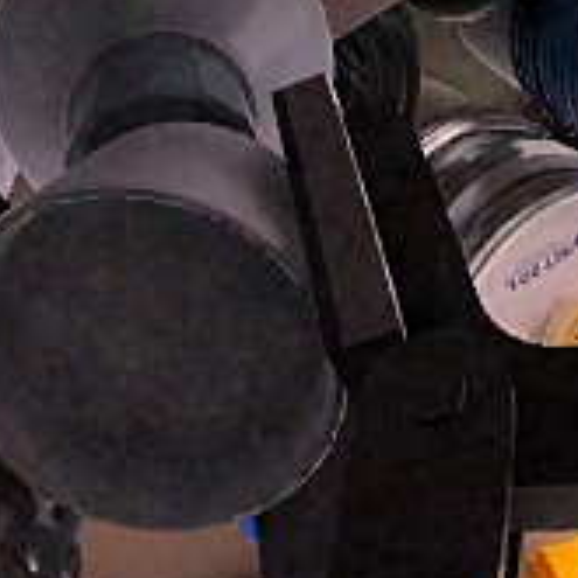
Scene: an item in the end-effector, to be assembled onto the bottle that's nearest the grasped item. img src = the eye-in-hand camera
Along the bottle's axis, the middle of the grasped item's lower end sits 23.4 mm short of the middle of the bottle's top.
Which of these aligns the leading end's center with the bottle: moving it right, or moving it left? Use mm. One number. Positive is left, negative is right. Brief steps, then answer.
Leading end at [189, 254], bottle at [166, 184]
Gap along the axis ≈ 23.4 mm
Pushed straight on, it lands at [182, 185]
Its miss has a component of 15.6 px right
Scale that way ≈ 6.17 px/mm
Offset = 15.6 / 6.17 = 2.5 mm
=> 2.5

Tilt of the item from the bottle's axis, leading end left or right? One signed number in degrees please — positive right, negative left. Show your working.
Leading end at [189, 254]
30 mm back along its center line: [138, 368]
If it were straight, that would be at [203, 389]
The difference has a component of 62.7 px left
At about 9.74 px/mm, that's 62.7 / 9.74 = 6.4 mm
Its back end leans asin(6.4 / 30) = 12° that way, so its leading end points right
=> 12

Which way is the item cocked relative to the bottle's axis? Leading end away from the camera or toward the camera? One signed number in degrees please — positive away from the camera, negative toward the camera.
6
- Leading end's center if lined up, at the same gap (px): [170, 252]
